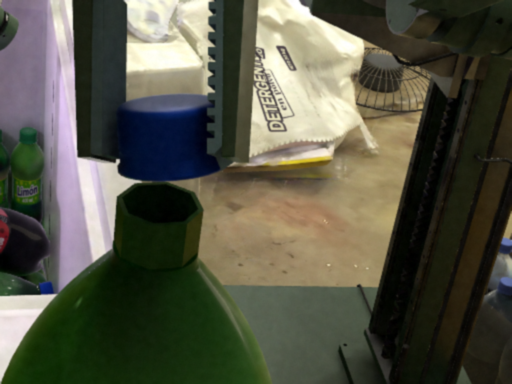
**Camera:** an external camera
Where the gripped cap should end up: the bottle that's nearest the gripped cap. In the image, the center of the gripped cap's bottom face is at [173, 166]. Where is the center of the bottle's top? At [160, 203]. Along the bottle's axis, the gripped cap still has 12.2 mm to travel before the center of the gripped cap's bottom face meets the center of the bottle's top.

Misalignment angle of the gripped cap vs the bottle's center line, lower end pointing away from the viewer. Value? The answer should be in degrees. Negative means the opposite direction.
-14
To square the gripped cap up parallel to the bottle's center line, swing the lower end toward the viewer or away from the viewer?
away
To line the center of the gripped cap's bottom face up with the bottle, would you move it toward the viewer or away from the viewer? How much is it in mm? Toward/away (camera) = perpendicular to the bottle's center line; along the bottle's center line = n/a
toward, 0.6 mm
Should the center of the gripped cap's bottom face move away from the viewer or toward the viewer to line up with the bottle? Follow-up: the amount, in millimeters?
toward, 0.6 mm
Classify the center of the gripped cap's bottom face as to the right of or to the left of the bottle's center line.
right
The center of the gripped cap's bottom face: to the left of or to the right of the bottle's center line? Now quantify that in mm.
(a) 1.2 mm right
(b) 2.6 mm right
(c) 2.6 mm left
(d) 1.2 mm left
b
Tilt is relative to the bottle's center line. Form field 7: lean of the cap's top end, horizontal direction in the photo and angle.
Left, 10°
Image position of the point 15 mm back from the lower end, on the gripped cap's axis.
[169, 114]
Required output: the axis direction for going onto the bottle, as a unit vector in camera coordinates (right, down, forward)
[-0.14, 0.85, 0.50]
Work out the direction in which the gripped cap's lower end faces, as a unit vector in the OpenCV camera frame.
[0.05, 0.96, 0.28]
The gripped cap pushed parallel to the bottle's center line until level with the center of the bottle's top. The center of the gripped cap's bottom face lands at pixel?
[169, 202]
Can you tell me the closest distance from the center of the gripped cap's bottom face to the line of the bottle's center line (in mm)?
2.7 mm
